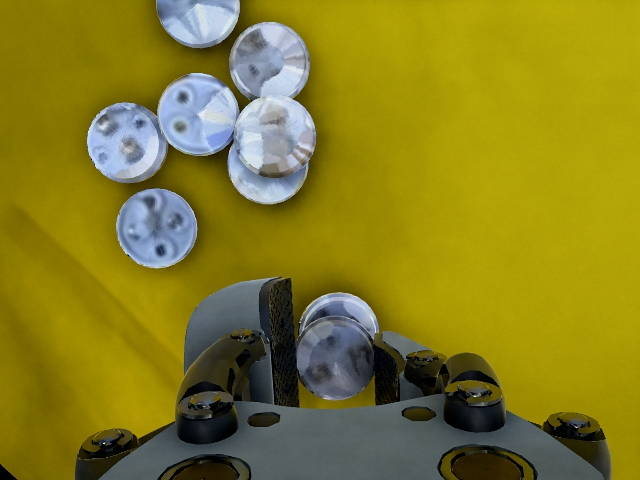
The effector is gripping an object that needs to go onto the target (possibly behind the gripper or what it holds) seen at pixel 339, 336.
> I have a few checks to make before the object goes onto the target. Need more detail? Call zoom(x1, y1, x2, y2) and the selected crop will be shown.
zoom(260, 280, 420, 440)
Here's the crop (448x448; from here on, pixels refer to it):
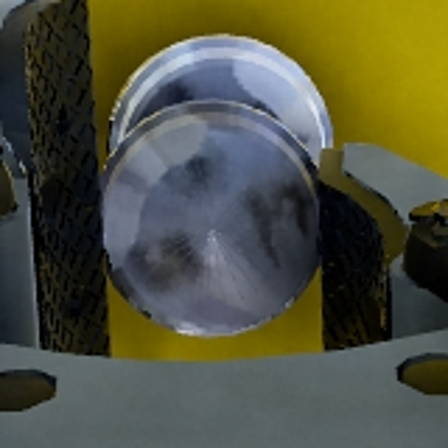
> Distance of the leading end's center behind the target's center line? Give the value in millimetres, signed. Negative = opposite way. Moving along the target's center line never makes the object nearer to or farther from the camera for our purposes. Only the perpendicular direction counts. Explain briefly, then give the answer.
Leading end at x=210, y=213, target at x=222, y=157
Gap along the axis ≈ 3.7 mm
Pushed straight on, it lands at x=209, y=204
Its miss has a component of 45.5 px away from the viewer
Scale that way ≈ 8.6 px/mm
Offset = 45.5 / 8.6 = 5.3 mm
So: 5.3
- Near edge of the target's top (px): x=214, y=56
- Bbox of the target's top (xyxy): [120, 57, 323, 257]
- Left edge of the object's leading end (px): x=94, y=222
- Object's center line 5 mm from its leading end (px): x=210, y=224
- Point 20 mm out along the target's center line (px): x=227, y=209
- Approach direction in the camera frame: [0.01, -0.10, 1.00]
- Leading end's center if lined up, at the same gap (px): x=223, y=166
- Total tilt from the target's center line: 3 degrees
